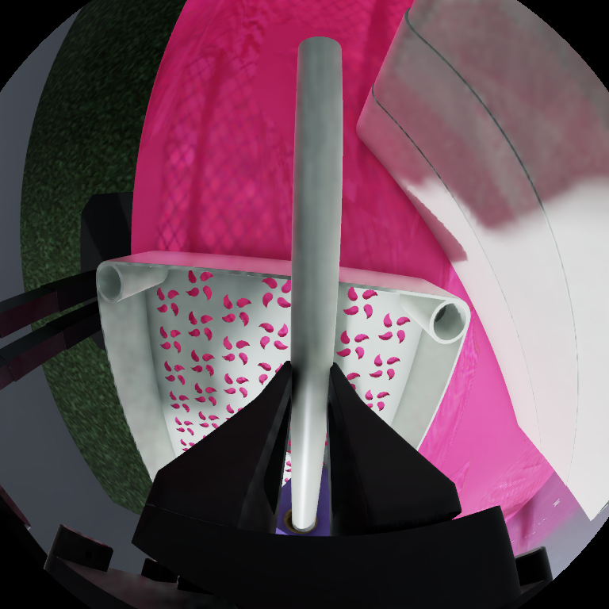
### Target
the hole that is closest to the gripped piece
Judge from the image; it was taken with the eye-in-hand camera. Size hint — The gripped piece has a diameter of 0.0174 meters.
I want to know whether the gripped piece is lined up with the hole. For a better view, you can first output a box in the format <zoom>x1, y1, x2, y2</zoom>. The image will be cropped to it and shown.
<zoom>260, 470, 360, 570</zoom>
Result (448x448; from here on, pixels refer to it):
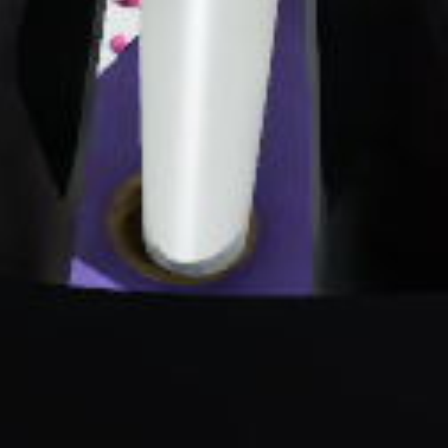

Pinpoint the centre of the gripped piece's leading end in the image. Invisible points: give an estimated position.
(195, 234)

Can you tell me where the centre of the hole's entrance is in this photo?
(182, 222)

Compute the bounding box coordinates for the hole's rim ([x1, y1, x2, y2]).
[119, 173, 244, 274]

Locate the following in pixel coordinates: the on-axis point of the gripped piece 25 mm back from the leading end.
(198, 174)

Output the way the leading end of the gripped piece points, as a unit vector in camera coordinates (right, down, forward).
[-0.02, 0.96, 0.28]

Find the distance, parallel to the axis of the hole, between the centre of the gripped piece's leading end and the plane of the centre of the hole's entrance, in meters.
0.0013 m

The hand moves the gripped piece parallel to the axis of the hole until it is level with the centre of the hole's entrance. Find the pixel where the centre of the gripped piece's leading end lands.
(194, 237)

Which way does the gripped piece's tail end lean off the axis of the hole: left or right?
left

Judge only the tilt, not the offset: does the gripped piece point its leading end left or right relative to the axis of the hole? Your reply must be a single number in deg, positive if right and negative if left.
5

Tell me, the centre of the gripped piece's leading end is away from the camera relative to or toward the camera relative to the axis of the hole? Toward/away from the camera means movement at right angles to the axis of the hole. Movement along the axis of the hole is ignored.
toward

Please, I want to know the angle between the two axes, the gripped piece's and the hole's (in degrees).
5
